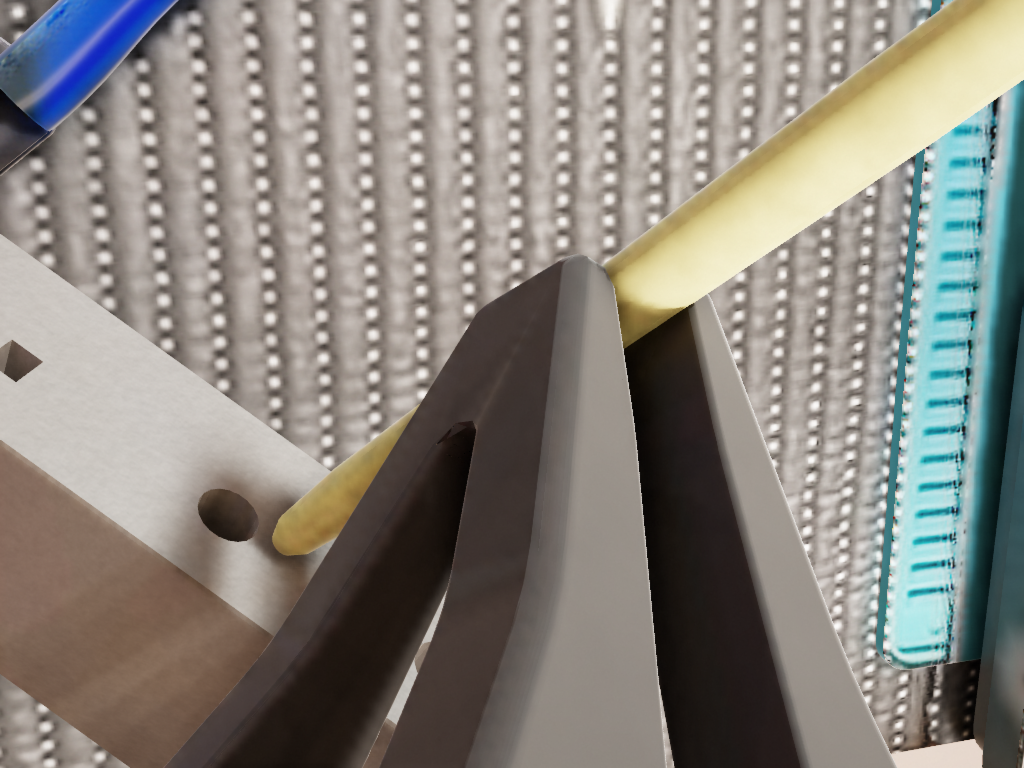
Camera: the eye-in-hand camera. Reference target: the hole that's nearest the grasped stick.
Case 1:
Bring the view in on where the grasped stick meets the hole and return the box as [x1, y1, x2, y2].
[120, 350, 440, 670]
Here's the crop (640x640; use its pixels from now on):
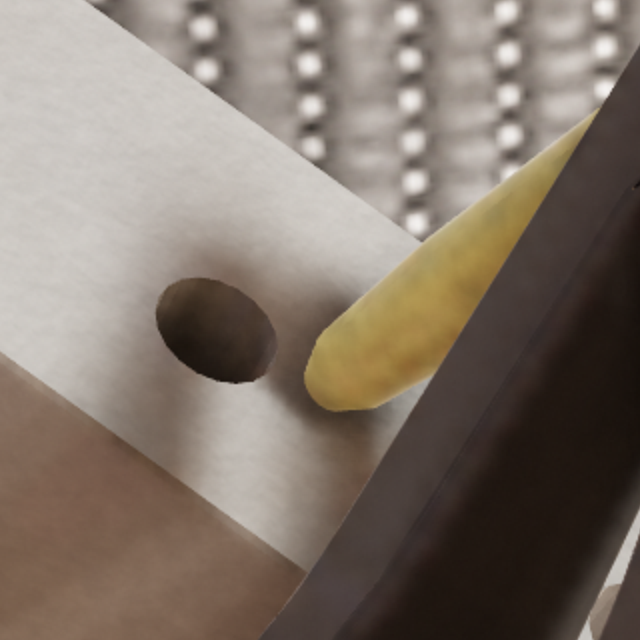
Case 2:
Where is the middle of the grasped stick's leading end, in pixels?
(327, 385)
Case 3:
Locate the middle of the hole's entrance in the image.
(217, 329)
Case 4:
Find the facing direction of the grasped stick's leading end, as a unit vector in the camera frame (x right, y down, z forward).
[-0.59, 0.42, 0.69]
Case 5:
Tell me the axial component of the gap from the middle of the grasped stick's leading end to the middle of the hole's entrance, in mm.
2 mm
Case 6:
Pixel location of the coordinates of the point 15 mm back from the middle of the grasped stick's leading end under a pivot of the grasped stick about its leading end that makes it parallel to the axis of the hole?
(417, 233)
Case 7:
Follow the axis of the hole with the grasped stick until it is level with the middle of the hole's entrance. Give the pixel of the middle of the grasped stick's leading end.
(318, 400)
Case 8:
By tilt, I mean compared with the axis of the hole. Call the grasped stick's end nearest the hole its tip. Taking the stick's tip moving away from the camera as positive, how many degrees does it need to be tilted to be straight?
-7°
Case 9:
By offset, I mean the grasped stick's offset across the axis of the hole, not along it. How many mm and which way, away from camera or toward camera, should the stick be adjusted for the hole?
1 mm away from the camera.
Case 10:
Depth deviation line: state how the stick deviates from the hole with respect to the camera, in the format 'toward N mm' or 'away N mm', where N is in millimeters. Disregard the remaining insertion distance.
toward 1 mm
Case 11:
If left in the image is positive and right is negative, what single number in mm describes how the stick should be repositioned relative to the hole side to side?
+7 mm
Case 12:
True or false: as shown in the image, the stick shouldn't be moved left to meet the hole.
False
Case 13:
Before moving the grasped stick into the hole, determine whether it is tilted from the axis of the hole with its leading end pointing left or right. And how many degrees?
Left, 13°
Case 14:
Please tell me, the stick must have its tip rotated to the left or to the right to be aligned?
To the right.
